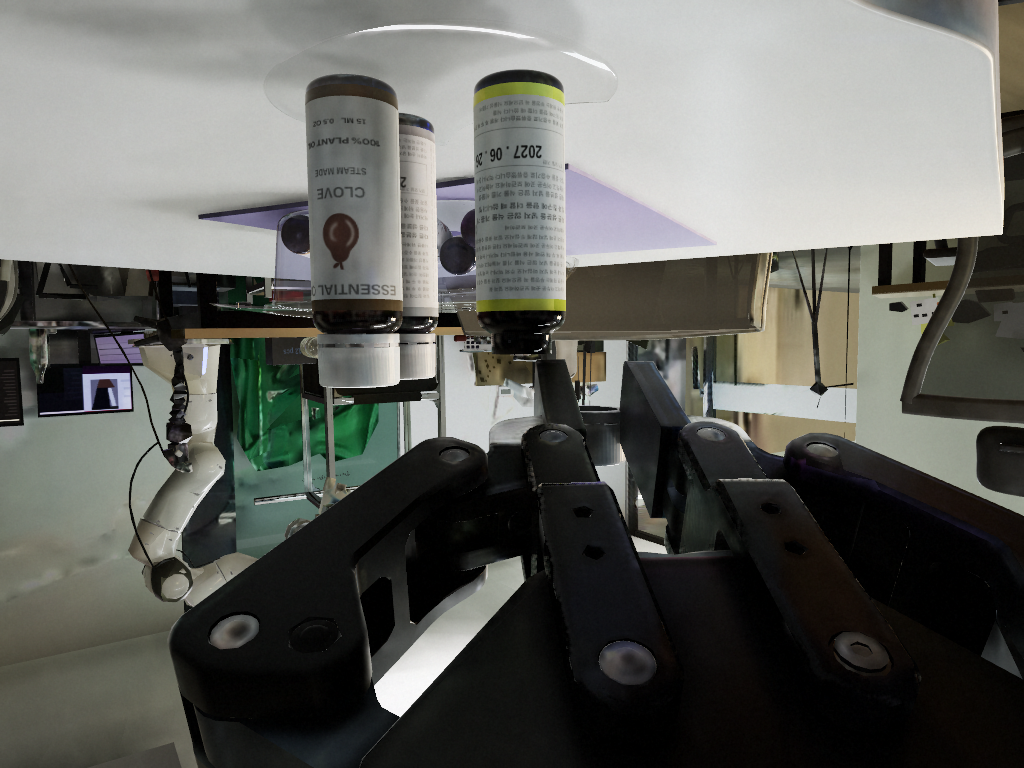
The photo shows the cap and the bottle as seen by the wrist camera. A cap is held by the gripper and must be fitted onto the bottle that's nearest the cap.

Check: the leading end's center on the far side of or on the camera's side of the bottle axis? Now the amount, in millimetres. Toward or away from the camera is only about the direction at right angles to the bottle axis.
Can't tell exactly from this view: somewhere between 12.0 mm to the camera's side and 8.0 mm to the far side. I'd look again from closer, or from another side.
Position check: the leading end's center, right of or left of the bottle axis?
Right
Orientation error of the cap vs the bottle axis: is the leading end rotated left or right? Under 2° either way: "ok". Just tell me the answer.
ok
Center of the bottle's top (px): [521, 353]
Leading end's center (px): [586, 408]
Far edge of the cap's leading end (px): [584, 405]
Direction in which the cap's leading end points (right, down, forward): [0.01, -1.00, -0.05]
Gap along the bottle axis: 14.6 mm
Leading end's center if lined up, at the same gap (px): [522, 407]
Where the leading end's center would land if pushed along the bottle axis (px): [586, 353]
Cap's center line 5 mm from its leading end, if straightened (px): [586, 427]
